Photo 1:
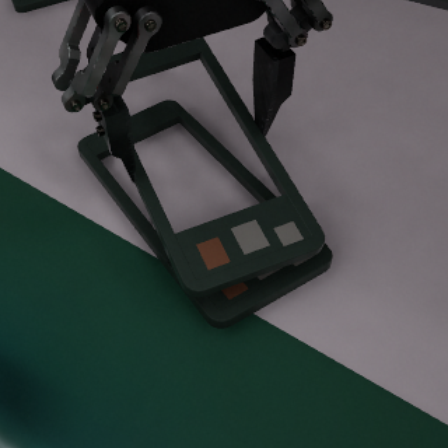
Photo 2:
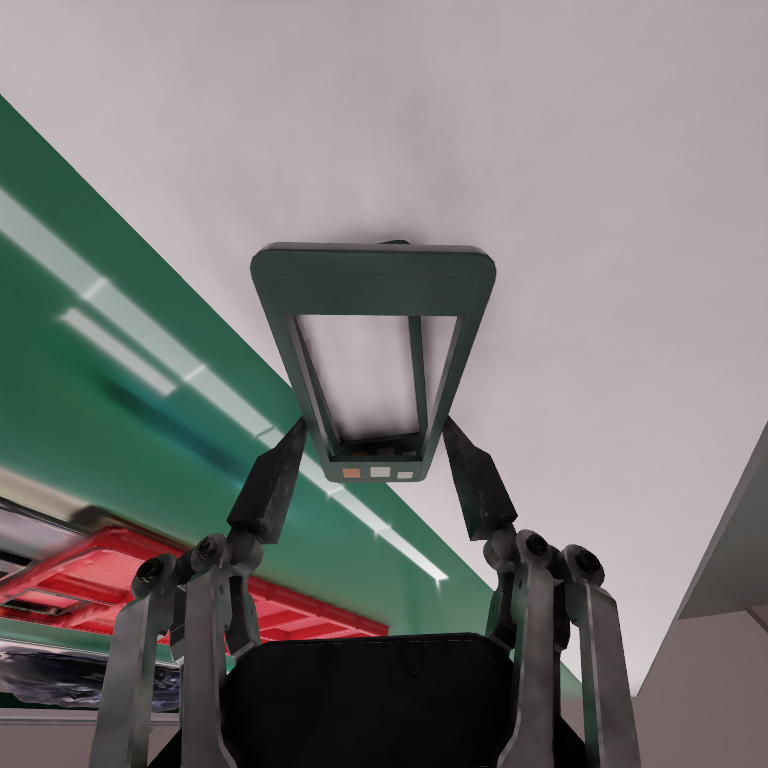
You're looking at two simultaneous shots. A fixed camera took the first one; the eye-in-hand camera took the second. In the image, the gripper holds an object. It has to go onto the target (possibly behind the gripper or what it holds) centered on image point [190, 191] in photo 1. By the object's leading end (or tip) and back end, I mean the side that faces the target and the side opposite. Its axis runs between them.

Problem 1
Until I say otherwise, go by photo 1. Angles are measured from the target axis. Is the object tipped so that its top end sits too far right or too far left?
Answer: right
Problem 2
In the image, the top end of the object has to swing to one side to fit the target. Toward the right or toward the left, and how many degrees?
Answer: Toward the left, 4°
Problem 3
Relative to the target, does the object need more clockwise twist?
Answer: No.
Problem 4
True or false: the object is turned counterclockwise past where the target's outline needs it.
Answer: False
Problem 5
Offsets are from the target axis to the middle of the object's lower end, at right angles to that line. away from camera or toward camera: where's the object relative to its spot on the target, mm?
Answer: away from camera, 7.6 mm
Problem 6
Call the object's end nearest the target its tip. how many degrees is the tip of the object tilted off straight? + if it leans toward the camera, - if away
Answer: -11°
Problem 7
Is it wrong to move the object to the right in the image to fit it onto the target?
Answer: Yes
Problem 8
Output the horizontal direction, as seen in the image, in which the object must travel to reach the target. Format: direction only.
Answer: left
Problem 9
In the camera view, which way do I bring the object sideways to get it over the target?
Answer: To the left
